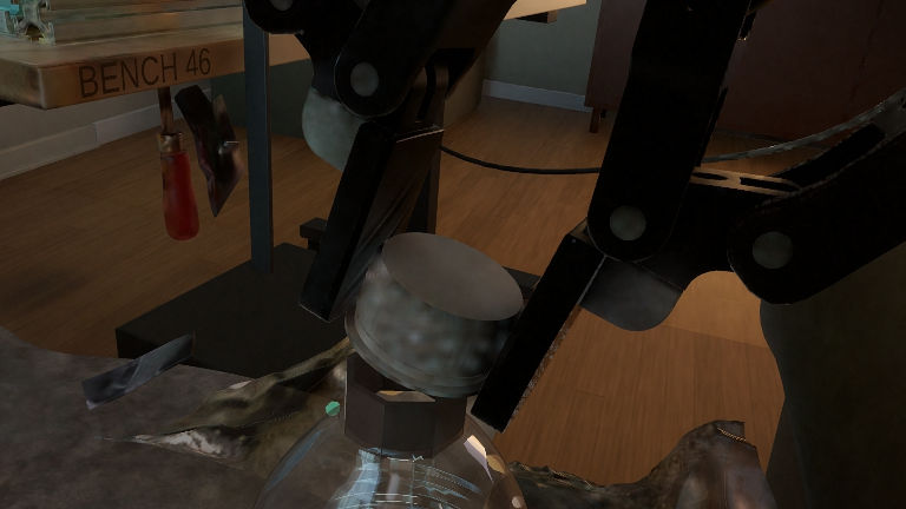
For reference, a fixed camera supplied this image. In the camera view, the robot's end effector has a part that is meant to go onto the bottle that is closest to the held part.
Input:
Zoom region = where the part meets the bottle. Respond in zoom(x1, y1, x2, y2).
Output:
zoom(260, 199, 570, 509)
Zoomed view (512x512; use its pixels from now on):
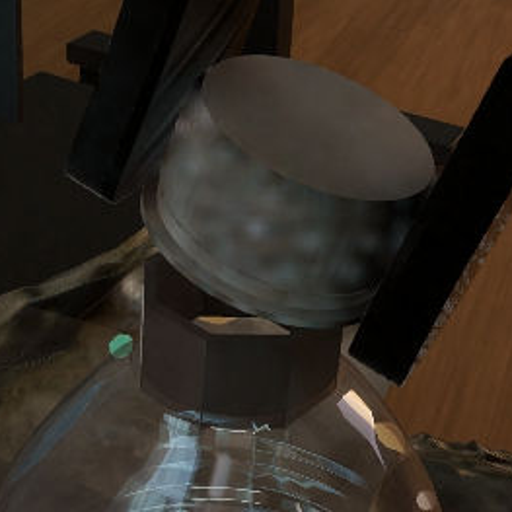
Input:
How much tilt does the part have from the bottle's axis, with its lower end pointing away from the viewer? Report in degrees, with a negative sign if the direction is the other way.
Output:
+4
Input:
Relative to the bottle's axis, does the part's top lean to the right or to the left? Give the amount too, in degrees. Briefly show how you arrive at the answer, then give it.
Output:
Lower end at (270, 235)
10 mm back along its center line: (301, 164)
If it were straight, that would be at (277, 156)
The difference has a component of 24.3 px to the right
At about 9.14 px/mm, that's 24.3 / 9.14 = 2.7 mm
Its top leans asin(2.7 / 10) = 16° that way, so its lower end points to the left
=> right, 16 degrees
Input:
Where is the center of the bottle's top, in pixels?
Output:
(243, 282)
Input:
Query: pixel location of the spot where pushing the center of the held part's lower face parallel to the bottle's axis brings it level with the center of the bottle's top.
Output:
(265, 287)
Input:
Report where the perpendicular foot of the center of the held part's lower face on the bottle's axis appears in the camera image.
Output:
(247, 230)
